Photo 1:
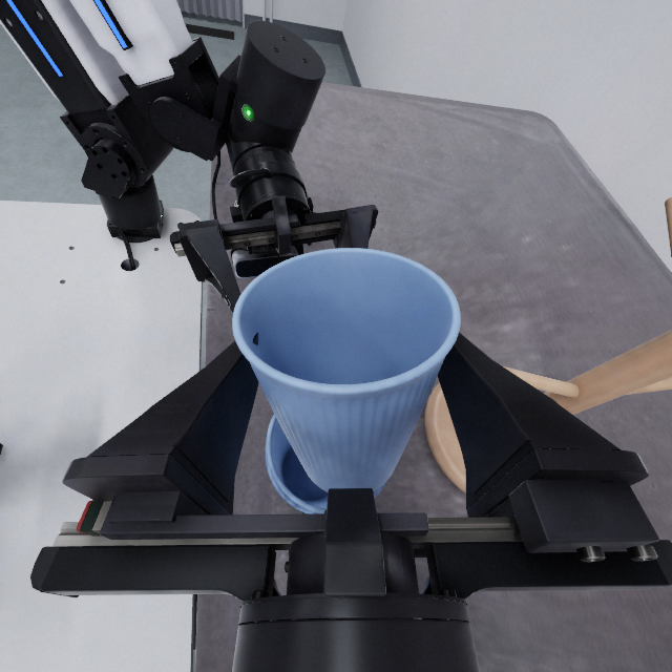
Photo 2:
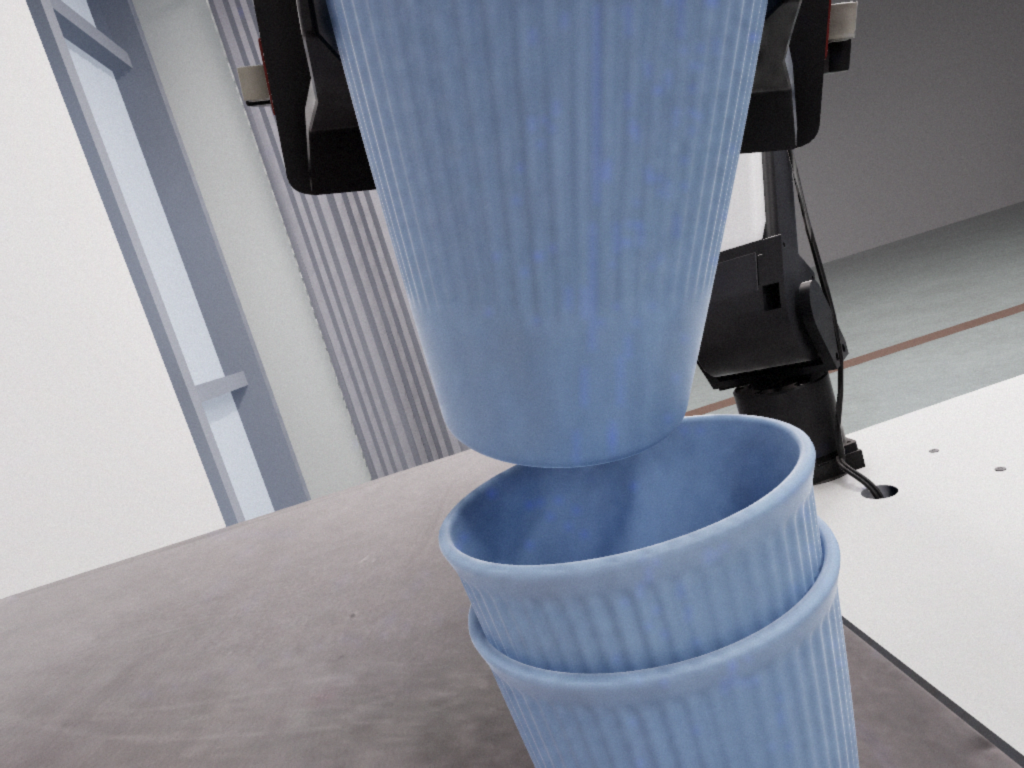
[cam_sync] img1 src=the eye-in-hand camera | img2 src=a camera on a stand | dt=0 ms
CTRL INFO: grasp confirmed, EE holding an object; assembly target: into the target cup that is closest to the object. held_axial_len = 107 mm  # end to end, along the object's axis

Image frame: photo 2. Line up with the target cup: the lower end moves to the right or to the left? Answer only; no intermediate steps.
right

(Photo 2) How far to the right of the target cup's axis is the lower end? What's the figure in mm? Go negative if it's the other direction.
-6.5

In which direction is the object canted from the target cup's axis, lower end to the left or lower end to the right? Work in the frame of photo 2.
left

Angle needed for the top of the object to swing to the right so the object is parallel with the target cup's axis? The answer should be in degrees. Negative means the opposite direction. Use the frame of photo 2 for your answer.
-13

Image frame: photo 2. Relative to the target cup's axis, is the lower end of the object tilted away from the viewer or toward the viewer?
away

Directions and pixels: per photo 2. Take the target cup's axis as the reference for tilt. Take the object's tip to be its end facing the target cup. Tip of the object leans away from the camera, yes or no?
Yes

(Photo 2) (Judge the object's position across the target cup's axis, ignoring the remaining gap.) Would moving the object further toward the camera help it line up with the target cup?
Yes

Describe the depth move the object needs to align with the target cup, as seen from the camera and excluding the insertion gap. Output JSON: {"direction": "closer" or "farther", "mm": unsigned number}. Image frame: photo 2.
{"direction": "closer", "mm": 8.3}
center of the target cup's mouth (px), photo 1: [332, 441]
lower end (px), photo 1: [349, 449]
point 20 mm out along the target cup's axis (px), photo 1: [338, 433]
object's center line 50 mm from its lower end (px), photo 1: [347, 396]
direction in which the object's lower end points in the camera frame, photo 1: [0.04, 0.73, 0.68]
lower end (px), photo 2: [563, 403]
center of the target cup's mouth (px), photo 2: [614, 477]
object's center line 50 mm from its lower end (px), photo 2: [553, 182]
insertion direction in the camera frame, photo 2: [0.29, 0.95, 0.14]
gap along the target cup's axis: 17.6 mm
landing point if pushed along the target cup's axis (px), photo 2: [583, 473]
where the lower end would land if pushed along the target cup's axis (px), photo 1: [342, 455]
